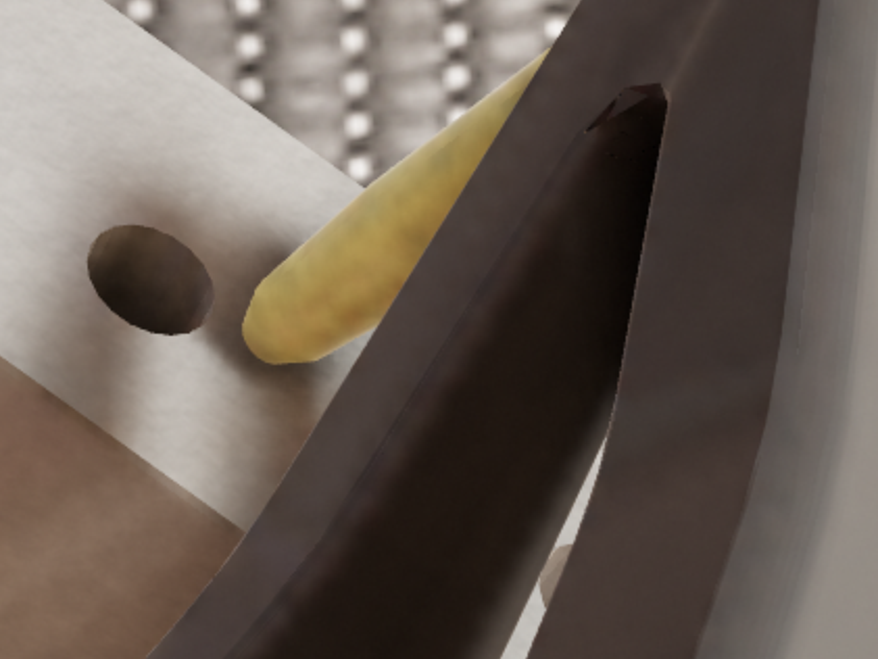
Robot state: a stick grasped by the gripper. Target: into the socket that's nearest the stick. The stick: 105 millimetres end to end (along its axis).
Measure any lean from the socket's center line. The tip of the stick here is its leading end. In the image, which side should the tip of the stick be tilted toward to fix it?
Right
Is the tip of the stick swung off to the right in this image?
No.
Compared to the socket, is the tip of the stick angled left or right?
Left.
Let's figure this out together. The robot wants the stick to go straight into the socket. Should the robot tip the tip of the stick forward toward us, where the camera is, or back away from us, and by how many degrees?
Forward toward us, 7 degrees.
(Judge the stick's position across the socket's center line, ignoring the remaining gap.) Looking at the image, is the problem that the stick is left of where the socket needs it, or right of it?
It's right of it.
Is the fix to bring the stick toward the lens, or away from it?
Away from the lens, 1 mm.
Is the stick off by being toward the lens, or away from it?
Toward the lens, 1 mm.
